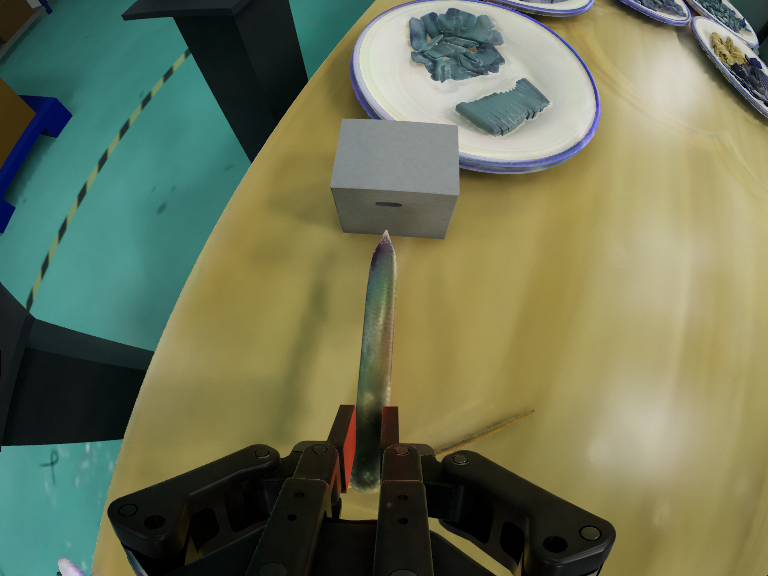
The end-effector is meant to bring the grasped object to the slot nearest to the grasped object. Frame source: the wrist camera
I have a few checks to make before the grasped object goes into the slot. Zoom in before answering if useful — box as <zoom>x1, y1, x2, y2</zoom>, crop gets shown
<zoom>310, 170, 450, 310</zoom>
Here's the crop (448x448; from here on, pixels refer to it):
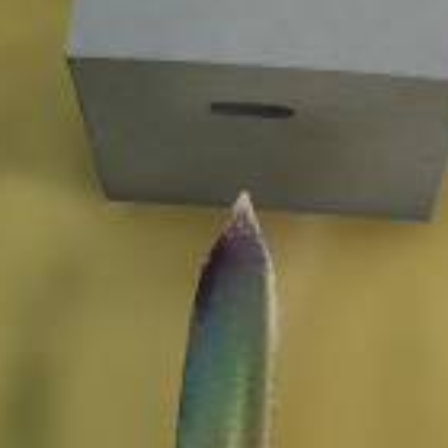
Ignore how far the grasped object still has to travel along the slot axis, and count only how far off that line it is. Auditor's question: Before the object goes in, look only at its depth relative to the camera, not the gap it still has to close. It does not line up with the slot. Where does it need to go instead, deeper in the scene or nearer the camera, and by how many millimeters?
Nearer the camera, 5.3 mm
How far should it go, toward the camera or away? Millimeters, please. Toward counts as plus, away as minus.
+5.3 mm
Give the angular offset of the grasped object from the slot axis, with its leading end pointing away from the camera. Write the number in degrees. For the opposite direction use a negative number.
9
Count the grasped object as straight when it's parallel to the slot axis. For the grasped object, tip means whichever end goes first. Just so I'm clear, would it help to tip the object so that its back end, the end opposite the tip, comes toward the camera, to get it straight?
No
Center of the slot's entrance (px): (250, 109)
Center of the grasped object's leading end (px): (244, 191)
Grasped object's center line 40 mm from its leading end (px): (226, 405)
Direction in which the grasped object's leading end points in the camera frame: [0.07, -0.91, 0.41]
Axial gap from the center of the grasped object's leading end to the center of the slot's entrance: 13.1 mm
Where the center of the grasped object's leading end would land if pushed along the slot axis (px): (250, 124)
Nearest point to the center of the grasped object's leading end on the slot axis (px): (244, 178)
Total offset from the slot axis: 5.3 mm
